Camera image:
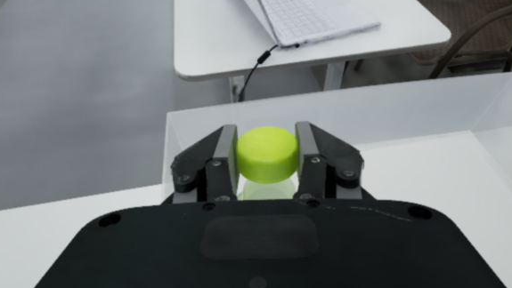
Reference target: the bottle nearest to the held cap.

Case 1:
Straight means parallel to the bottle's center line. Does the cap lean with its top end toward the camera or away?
away
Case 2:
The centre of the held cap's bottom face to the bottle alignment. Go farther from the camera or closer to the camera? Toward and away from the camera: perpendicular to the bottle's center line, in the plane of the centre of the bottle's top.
closer
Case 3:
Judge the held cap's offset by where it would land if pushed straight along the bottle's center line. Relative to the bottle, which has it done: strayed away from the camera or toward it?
away
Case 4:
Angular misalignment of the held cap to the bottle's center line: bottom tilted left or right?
right
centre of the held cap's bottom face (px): (267, 162)
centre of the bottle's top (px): (269, 191)
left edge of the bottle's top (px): (242, 190)
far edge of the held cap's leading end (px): (268, 144)
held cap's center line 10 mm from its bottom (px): (266, 145)
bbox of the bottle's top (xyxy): [243, 168, 296, 216]
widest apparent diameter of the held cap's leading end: 62 px
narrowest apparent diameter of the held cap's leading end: 39 px
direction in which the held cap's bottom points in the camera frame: [0.07, 0.88, 0.47]
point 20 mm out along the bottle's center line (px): (270, 166)
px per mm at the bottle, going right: 2.1
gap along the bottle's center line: 7.6 mm
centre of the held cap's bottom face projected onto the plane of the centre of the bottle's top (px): (267, 171)
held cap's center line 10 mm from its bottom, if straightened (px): (267, 149)
